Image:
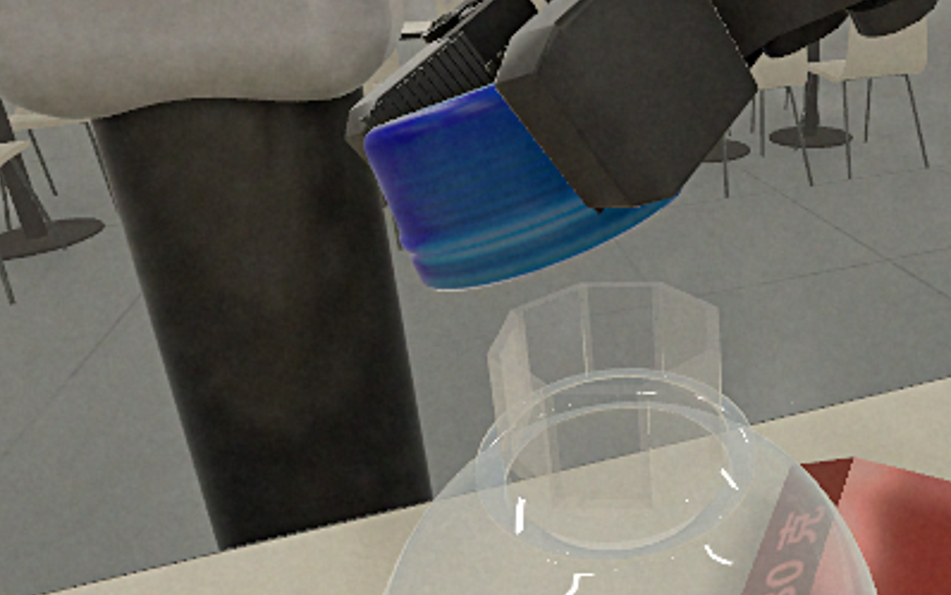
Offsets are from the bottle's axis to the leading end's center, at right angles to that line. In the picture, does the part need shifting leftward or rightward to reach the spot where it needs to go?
It needs shifting rightward.
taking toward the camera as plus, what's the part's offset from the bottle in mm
-6 mm
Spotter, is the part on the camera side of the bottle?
No
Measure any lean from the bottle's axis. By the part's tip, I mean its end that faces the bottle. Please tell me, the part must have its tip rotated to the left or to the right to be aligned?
To the left.
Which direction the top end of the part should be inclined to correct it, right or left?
It should be inclined to the right.
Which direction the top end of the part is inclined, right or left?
It is inclined to the left.
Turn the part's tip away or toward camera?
away
